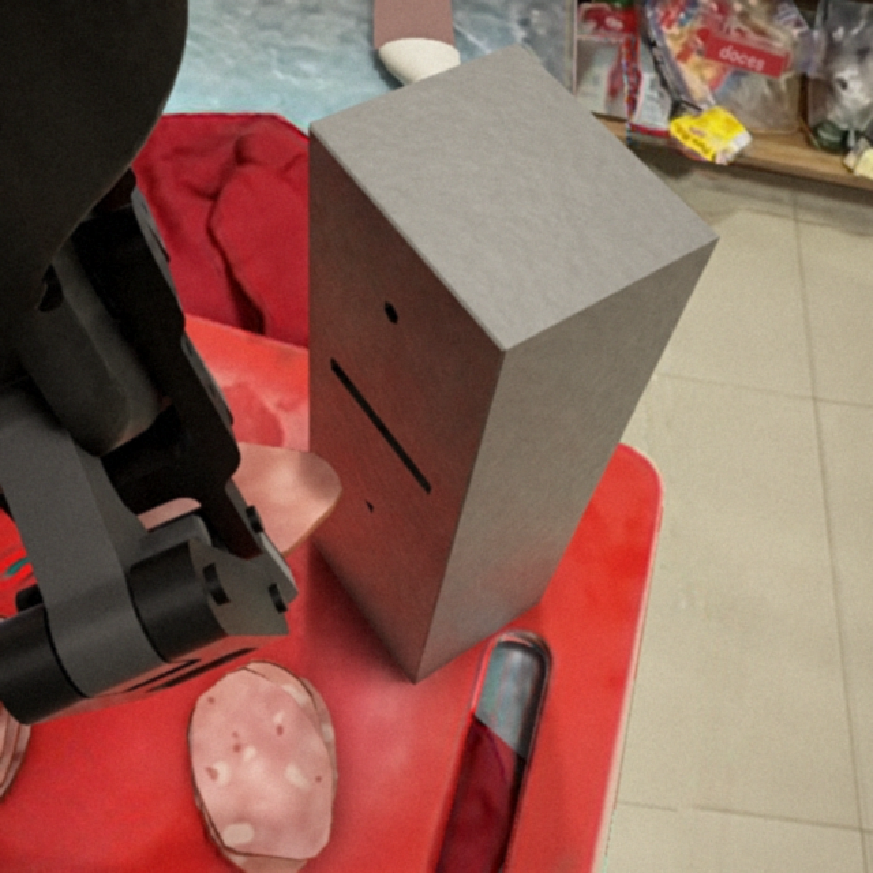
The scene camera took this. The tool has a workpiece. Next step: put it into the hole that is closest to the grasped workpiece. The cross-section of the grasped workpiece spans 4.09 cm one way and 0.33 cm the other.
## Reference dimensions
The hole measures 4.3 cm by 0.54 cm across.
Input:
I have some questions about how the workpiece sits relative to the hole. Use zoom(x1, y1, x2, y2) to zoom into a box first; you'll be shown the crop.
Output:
zoom(170, 290, 540, 660)
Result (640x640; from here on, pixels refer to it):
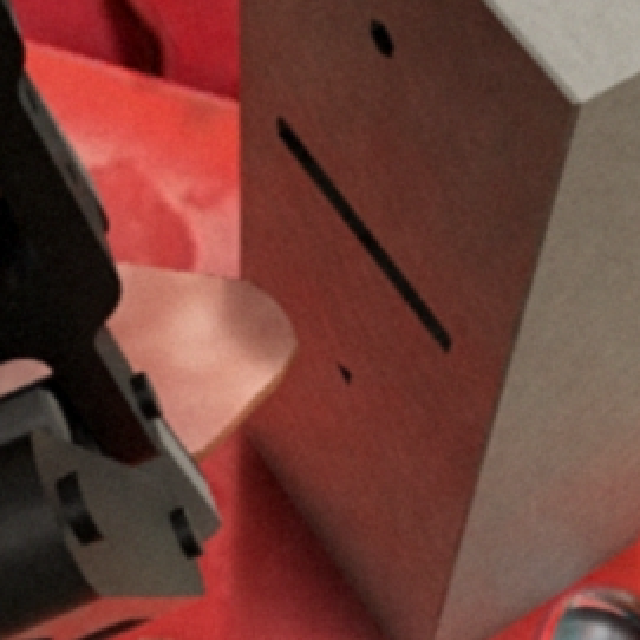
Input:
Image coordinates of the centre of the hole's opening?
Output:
[360, 230]
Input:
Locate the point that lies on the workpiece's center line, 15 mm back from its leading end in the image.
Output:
[180, 348]
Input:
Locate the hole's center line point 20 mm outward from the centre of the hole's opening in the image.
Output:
[235, 297]
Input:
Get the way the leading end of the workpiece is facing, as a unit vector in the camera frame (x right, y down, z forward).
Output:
[0.88, -0.28, 0.39]
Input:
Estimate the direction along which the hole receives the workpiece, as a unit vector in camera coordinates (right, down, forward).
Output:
[0.81, -0.45, 0.38]
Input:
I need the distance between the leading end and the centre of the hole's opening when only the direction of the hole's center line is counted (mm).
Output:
15
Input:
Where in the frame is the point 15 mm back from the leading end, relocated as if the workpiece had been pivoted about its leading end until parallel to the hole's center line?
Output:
[188, 367]
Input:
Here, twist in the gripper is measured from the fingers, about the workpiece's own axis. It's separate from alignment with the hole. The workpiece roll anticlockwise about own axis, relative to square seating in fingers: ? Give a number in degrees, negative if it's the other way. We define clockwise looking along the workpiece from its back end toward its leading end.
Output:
19
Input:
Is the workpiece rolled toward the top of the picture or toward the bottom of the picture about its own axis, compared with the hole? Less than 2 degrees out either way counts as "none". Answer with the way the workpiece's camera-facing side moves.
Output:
up
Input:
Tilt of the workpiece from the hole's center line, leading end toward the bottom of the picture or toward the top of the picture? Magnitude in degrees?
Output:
10 degrees down
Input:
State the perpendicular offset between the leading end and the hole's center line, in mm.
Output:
5
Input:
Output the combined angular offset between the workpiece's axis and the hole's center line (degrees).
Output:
10
